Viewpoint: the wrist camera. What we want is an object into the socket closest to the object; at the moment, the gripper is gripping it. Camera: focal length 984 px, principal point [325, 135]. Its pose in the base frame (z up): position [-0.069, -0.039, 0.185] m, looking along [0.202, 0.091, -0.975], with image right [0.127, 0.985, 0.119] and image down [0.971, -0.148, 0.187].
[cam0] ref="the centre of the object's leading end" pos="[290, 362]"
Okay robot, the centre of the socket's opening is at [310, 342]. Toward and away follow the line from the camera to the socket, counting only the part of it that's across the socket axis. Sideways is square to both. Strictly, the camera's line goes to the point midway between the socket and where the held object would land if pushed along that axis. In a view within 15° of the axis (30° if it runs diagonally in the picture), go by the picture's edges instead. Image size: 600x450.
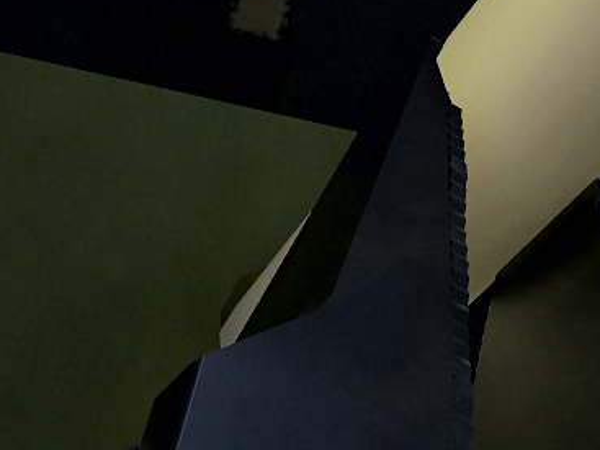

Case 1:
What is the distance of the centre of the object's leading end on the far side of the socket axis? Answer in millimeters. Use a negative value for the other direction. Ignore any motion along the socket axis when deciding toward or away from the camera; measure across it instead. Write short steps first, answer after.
Leading end at [290, 362], socket at [310, 342]
Gap along the axis ≈ 7.0 mm
Pushed straight in, it lands at [261, 403]
Its miss has a component of 78.2 px towards the camera
Scale that way ≈ 8.21 px/mm
Offset = 78.2 / 8.21 = 9.5 mm
Final answer: -9.5

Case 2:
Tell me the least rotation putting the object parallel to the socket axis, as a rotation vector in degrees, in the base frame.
[3, -1, 4]

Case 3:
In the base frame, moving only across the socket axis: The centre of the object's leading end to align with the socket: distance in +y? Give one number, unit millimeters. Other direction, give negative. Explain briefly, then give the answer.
Move right ≈ 0.4 mm, along [0.64, 0.70, 0.31]
Move away from the camera ≈ 9.5 mm, along [-0.23, 0.56, -0.80]
y: 0.4 × 0.7 + 9.5 × 0.56 = 5.6 mm
Final answer: 5.6

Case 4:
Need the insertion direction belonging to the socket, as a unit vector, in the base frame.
[0.73, -0.44, -0.52]
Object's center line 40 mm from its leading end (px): [579, 44]
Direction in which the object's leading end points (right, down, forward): [-0.48, 0.65, 0.59]
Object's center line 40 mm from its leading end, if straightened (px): [531, 23]
